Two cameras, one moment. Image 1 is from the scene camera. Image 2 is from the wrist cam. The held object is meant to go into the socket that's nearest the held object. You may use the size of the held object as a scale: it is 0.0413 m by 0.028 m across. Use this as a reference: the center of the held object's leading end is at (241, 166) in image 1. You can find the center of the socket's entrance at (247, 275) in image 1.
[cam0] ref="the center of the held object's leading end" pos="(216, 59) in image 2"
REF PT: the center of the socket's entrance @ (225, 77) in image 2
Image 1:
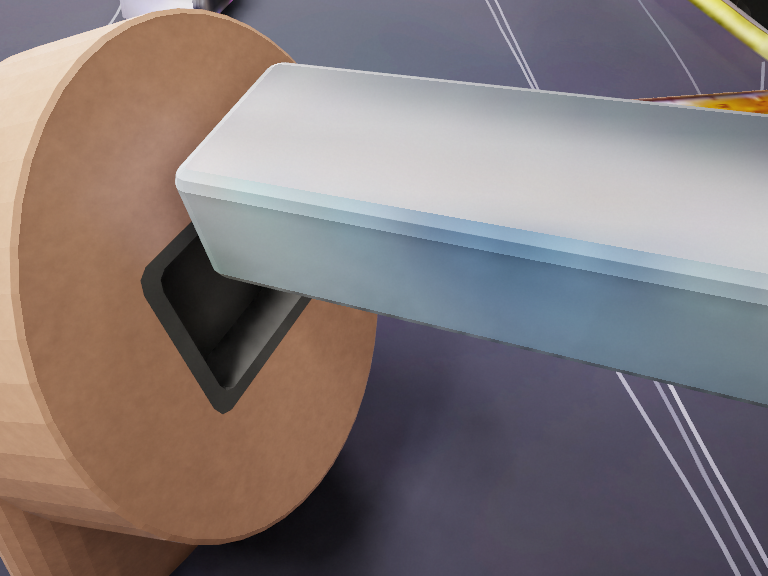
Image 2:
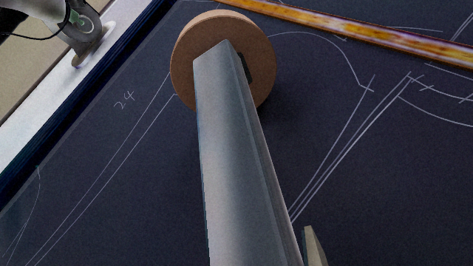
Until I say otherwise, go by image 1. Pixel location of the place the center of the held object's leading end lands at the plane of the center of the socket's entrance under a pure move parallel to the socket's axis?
(199, 172)
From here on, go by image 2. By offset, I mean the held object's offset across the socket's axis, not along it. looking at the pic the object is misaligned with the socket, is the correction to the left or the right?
to the right
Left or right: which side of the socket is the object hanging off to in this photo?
left
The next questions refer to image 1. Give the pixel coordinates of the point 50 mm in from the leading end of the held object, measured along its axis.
(462, 204)
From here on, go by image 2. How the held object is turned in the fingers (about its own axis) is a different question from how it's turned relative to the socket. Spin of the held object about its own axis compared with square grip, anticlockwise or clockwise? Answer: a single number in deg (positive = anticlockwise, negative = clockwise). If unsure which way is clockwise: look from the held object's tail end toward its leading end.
-1.5
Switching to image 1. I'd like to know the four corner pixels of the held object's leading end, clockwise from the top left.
(270, 60), (299, 158), (211, 274), (165, 175)
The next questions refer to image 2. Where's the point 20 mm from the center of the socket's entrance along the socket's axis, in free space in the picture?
(227, 86)
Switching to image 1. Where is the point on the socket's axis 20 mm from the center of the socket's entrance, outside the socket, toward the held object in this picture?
(317, 271)
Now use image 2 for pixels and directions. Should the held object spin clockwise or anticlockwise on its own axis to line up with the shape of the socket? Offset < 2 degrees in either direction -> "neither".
Clockwise
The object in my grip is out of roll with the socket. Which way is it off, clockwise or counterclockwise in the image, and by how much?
Counterclockwise, by 8.5°.
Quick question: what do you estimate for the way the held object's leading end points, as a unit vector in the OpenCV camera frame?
[-0.18, -0.83, 0.53]
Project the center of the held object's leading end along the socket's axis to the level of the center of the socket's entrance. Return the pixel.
(216, 55)
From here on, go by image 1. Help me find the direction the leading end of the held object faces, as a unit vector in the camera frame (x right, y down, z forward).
[-0.90, -0.20, 0.39]
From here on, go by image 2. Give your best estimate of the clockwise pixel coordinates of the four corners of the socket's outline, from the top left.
(200, 73), (238, 55), (249, 81), (214, 97)
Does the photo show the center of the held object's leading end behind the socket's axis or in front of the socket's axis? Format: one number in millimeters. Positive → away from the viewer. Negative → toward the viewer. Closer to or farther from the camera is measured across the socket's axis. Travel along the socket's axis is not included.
-26.2
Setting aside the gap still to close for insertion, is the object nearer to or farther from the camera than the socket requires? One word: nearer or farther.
nearer
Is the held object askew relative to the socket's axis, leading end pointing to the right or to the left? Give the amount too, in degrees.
Left, 1.3 degrees
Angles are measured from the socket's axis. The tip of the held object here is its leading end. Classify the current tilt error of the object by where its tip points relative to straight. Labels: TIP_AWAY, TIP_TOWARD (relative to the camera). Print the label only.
TIP_TOWARD
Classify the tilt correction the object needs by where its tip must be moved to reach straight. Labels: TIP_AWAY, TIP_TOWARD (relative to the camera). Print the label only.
TIP_AWAY
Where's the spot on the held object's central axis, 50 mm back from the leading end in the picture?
(223, 95)
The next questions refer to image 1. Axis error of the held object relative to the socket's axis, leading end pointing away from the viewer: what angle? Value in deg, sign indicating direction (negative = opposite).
-4.9
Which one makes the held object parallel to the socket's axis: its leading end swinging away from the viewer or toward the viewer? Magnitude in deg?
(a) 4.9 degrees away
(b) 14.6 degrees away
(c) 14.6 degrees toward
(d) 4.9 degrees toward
a
